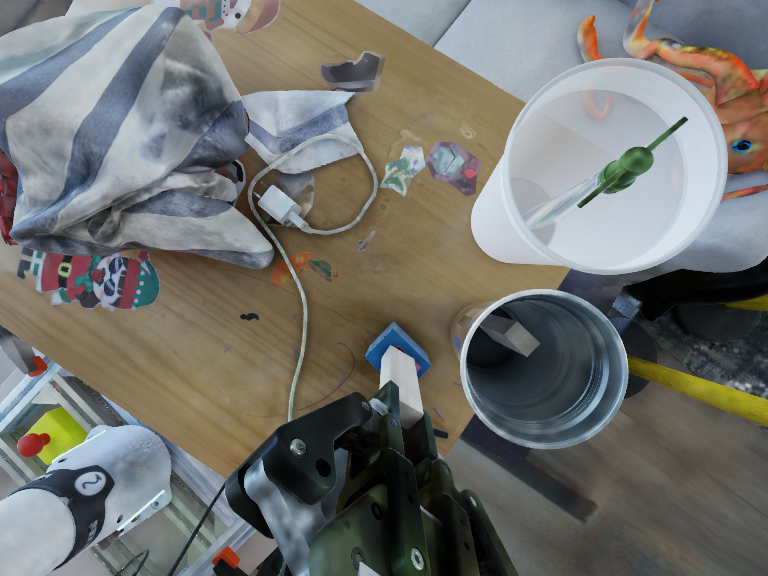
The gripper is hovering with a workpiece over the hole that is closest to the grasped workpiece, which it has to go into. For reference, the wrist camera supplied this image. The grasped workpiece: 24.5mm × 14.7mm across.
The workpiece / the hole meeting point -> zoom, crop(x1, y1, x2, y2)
crop(340, 310, 460, 430)
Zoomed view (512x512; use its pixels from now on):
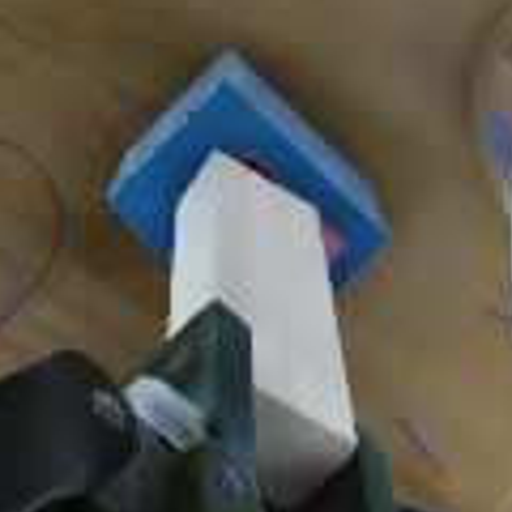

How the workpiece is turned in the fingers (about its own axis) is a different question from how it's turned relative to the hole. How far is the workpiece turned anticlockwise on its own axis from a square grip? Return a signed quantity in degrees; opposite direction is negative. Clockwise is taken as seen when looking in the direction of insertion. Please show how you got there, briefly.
Across its leading end, its midline runs from [195, 176] to [298, 236]
Square in the fingers, that would run from [204, 166] to [289, 246]
So it's rolled about 13° anticlockwise
So: +13

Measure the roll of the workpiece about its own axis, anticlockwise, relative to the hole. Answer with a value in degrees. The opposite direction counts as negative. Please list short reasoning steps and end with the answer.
Across its leading end, its midline runs from [195, 176] to [298, 236]
Matched to the hole, that would run from [203, 167] to [290, 245]
So it's rolled about 12° anticlockwise
So: +12

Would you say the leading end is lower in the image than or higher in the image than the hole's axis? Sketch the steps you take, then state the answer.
Leading end at [247, 206], hole at [267, 227]
Gap along the axis ≈ 4.0 mm
Pushed straight in, it lands at [247, 201]
Its miss has a component of 25.4 px toward the top of the picture
Scale that way ≈ 4.85 px/mm
Offset = 25.4 / 4.85 = 5.2 mm
So: Higher

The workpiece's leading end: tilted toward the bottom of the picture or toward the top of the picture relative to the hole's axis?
Up

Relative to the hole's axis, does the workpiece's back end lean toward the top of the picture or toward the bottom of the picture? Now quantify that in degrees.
Down, 12°

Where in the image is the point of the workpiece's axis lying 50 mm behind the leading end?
[254, 345]

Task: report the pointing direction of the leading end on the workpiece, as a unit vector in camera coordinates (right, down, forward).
[0.02, -0.22, 0.98]

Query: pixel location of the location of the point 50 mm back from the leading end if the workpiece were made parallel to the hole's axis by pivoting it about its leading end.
[245, 285]

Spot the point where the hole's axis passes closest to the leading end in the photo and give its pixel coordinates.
[268, 232]
